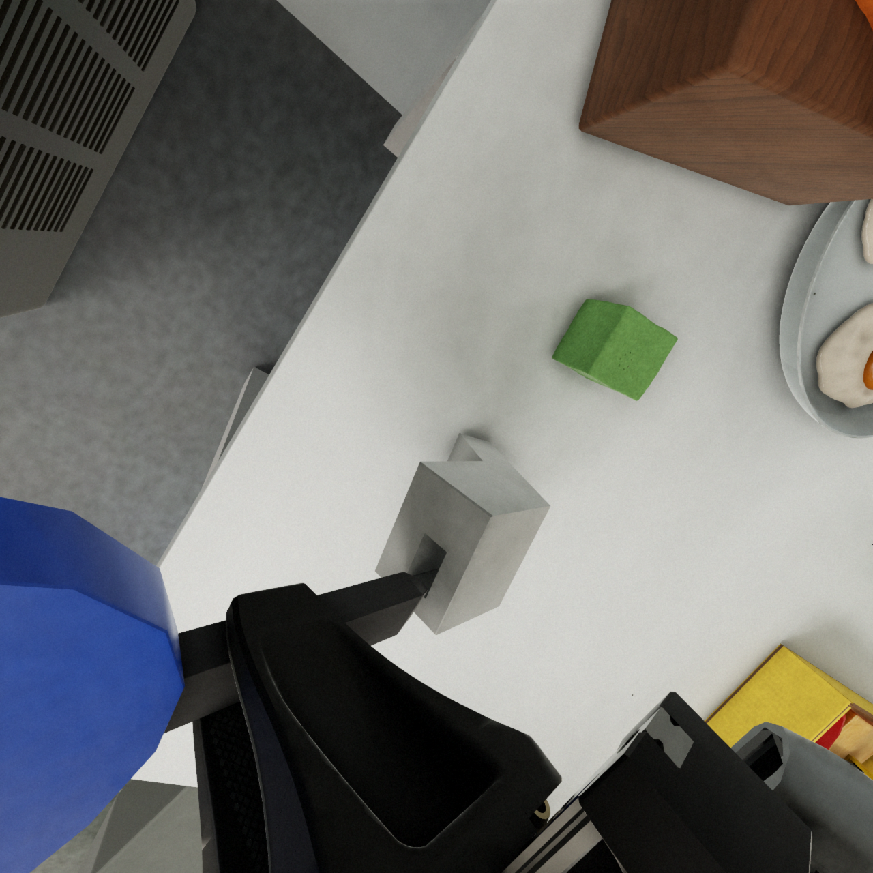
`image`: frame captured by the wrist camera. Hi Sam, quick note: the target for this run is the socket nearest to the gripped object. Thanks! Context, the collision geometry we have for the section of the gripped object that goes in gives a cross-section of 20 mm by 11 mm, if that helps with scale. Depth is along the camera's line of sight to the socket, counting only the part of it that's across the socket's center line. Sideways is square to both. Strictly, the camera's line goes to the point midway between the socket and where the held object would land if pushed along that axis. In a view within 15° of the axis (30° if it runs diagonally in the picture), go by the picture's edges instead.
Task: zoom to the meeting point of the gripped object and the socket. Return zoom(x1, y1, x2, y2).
zoom(310, 500, 500, 690)
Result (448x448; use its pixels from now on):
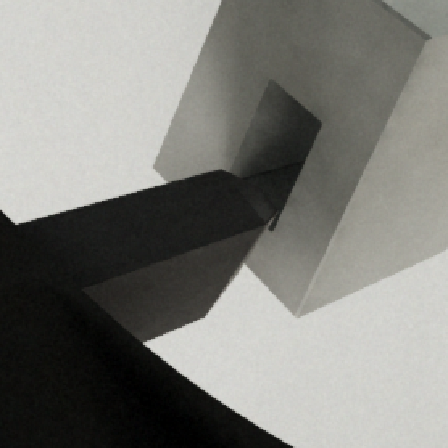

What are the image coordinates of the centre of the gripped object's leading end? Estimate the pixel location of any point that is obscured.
[248, 230]

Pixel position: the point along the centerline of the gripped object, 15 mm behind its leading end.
[178, 254]

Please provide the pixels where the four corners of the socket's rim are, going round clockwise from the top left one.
[270, 77], [322, 123], [272, 233], [223, 184]

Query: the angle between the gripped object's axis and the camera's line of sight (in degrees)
44.0

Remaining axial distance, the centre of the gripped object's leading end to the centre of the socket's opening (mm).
5.9 mm

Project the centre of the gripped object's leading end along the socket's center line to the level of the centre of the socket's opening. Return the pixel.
[273, 222]

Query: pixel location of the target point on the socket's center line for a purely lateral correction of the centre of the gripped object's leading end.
[246, 161]

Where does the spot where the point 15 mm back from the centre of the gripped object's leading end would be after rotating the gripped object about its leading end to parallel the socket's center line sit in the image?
[177, 254]

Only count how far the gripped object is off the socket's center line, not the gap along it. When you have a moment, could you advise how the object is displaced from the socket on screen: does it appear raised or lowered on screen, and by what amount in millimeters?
Lowered, 9.8 mm

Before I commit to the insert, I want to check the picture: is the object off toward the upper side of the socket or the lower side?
It's off toward the lower side in the picture.

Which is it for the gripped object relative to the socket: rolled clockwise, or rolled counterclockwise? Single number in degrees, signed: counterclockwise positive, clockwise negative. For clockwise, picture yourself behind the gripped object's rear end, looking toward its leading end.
-7.8

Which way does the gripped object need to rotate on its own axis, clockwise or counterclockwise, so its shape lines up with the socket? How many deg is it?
7.8° counterclockwise

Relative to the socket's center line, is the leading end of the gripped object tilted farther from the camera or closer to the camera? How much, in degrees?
0.9° farther

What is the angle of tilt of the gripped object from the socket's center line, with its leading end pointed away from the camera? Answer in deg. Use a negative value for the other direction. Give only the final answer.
0.9
